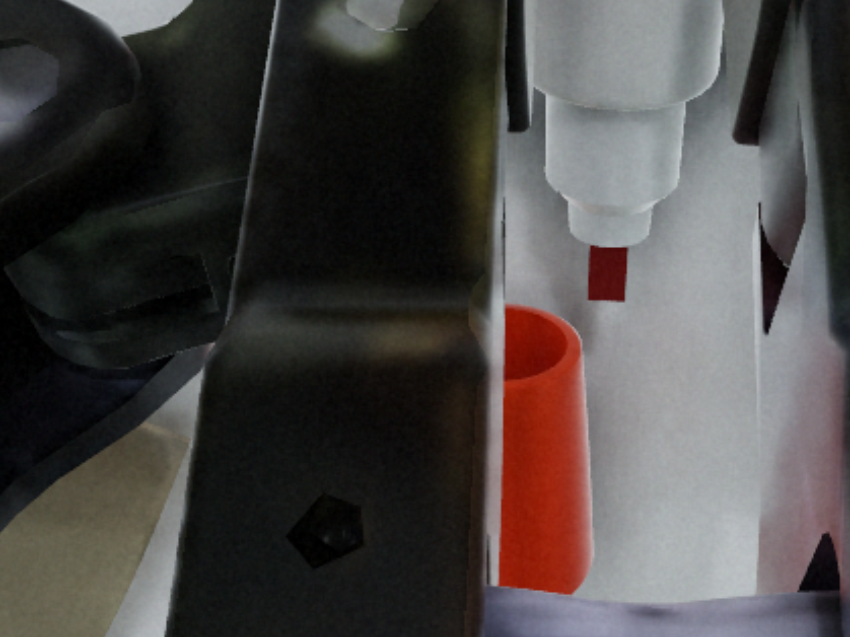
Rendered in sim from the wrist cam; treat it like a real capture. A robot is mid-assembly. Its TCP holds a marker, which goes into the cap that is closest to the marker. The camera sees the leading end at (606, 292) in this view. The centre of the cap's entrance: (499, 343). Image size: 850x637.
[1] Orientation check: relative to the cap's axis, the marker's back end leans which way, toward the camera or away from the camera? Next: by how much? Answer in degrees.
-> 0°
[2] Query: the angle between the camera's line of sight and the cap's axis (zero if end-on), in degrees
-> 58°
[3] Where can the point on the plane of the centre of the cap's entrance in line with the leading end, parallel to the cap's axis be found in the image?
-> (603, 361)
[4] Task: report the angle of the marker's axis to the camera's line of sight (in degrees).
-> 60°
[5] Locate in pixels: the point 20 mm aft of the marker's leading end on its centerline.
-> (617, 77)
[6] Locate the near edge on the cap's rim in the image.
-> (496, 381)
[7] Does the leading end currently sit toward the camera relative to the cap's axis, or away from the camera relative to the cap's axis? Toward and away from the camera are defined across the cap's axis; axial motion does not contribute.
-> Toward
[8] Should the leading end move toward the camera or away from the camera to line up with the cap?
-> Away
